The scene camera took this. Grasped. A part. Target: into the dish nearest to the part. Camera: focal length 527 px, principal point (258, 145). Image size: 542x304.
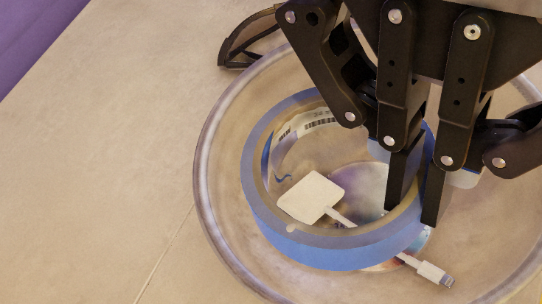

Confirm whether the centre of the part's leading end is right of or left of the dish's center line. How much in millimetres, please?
16.2 mm left
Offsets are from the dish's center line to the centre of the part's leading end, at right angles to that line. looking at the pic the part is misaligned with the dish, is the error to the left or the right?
to the left
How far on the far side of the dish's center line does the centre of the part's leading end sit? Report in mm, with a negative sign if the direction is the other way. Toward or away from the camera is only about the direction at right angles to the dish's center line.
-21.3
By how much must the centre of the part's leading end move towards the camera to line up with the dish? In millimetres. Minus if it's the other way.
-21.3
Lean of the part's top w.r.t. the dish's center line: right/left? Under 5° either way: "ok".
ok
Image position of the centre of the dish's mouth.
(368, 149)
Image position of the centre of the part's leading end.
(339, 183)
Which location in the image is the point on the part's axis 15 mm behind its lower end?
(337, 168)
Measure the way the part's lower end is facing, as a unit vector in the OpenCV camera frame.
[0.17, 0.57, 0.80]
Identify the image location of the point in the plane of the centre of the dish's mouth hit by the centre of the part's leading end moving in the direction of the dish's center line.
(339, 184)
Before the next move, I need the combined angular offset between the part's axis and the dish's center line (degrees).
0.2
